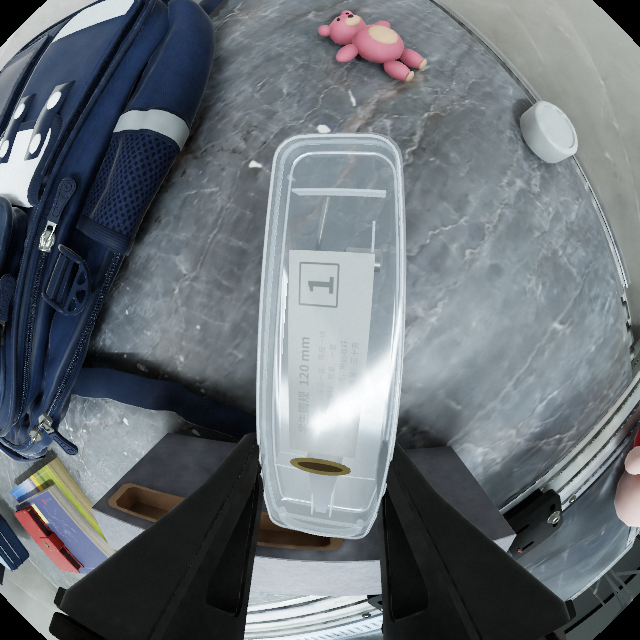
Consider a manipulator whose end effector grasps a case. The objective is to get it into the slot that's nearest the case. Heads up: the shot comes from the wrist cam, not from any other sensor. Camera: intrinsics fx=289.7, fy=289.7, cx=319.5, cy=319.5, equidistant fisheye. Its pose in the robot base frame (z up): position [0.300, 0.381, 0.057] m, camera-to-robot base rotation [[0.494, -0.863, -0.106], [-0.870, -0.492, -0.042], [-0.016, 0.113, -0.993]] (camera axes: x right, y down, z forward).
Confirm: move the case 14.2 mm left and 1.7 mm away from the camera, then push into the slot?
Not yet. Tilt the case's back end 9° away from the camera, pivoting on its leading end. Roll it 10° counterclockwise, as seen from its back end. Then make that move, and slide it straight in.
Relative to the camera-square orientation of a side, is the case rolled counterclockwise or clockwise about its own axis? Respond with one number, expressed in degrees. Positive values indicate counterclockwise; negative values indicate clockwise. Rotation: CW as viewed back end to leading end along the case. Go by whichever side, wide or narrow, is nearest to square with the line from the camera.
-8
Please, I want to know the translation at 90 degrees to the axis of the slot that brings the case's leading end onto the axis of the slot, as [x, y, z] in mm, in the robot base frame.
[-6.6, 12.7, -0.9]
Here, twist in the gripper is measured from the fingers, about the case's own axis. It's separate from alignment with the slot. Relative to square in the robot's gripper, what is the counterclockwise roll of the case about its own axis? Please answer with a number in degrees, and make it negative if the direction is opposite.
-10
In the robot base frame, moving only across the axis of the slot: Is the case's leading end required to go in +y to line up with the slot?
yes
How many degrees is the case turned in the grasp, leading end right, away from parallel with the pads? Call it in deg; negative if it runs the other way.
-1
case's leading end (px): [319, 532]
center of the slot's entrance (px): [286, 530]
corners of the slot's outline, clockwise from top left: [247, 512], [331, 519], [332, 547], [238, 538]
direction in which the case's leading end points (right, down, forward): [-0.04, 0.96, 0.27]
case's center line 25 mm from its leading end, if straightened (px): [321, 492]
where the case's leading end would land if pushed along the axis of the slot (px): [319, 533]
